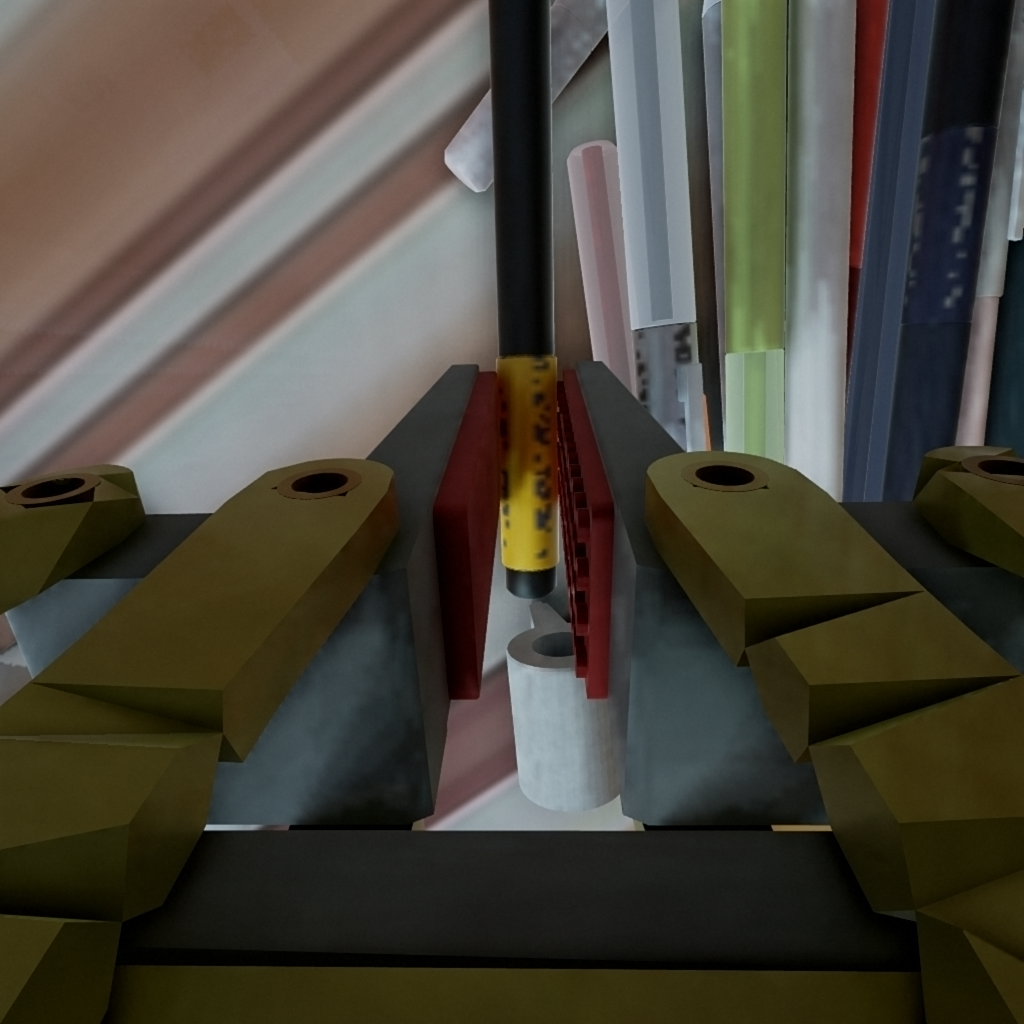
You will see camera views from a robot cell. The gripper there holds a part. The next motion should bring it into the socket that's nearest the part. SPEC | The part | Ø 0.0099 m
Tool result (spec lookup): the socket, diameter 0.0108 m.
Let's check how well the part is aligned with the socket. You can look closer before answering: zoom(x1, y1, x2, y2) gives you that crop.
zoom(420, 380, 750, 710)
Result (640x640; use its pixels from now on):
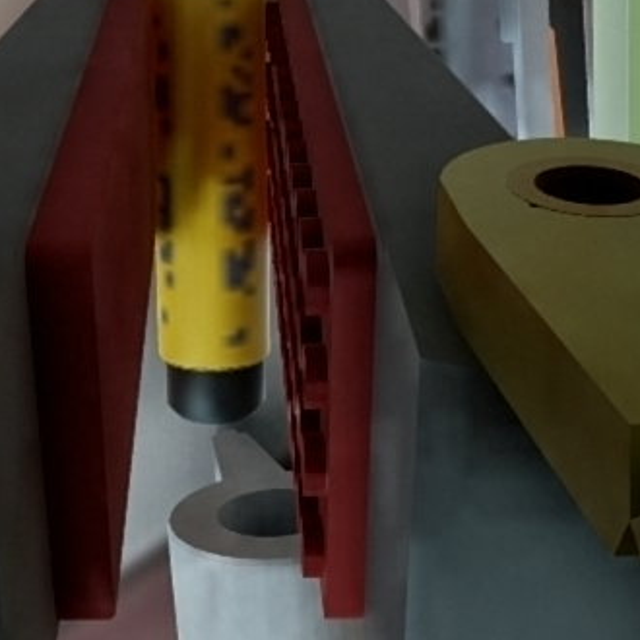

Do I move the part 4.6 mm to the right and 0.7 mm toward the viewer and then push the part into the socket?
Not yet. Swing the part's rear end 3.7 degrees to the left, pivoting on its leading end. Then make that move, and slide it straight in.
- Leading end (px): (215, 411)
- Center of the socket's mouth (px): (275, 511)
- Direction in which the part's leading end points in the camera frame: [0.03, 0.98, 0.21]
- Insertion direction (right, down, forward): [0.09, 0.97, 0.20]
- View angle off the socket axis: 66.4 degrees
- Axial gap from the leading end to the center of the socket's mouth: 9.9 mm
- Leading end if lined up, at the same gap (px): (266, 410)
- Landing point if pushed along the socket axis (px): (224, 512)
